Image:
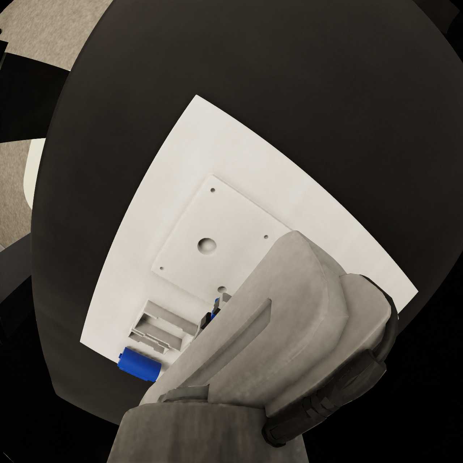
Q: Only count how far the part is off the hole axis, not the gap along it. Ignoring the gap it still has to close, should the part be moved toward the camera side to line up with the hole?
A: Yes
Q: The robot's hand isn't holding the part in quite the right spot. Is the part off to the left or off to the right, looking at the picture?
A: It's off to the left.
